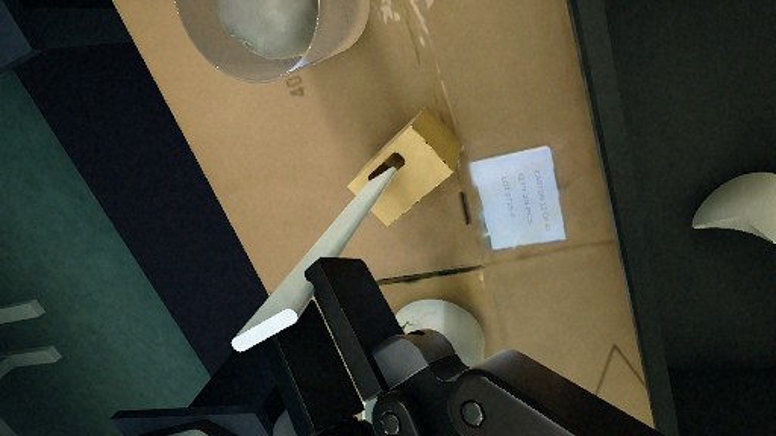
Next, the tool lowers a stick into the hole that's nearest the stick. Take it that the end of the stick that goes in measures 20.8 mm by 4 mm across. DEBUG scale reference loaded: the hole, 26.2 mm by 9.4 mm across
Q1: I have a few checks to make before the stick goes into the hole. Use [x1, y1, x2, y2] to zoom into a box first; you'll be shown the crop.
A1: [290, 80, 450, 240]
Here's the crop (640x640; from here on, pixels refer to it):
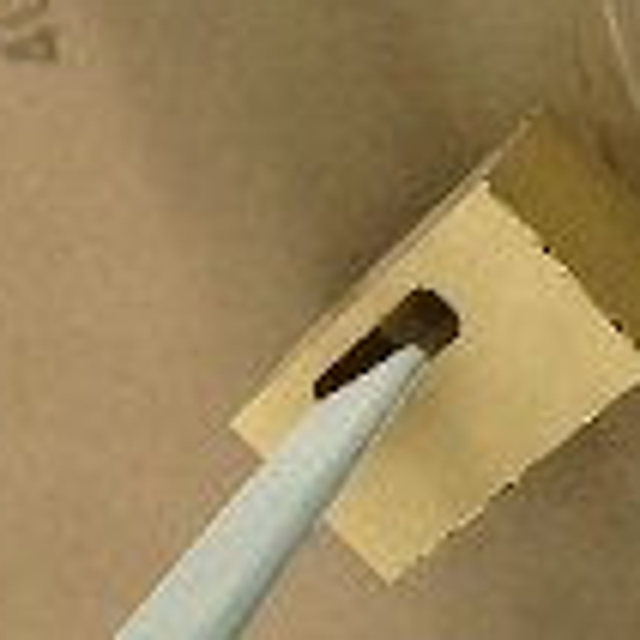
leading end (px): (366,389)
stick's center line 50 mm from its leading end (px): (287,493)
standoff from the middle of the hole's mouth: 4 mm
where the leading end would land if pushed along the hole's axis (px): (373,379)
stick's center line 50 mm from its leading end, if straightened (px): (258,537)
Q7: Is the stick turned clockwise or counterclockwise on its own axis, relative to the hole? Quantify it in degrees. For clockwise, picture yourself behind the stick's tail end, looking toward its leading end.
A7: clockwise, 11 degrees
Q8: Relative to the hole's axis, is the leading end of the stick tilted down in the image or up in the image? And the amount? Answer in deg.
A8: down, 7 degrees
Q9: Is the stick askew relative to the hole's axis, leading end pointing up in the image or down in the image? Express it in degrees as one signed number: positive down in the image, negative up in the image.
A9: +7
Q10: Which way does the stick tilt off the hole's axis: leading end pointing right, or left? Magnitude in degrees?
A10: left, 4 degrees
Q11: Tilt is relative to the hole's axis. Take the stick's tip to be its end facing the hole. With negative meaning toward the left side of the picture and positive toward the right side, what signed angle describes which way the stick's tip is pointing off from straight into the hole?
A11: -4°
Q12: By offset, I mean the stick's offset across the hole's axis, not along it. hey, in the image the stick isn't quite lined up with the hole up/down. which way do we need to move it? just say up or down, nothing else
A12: up
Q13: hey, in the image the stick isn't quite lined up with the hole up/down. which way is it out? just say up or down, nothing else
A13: down
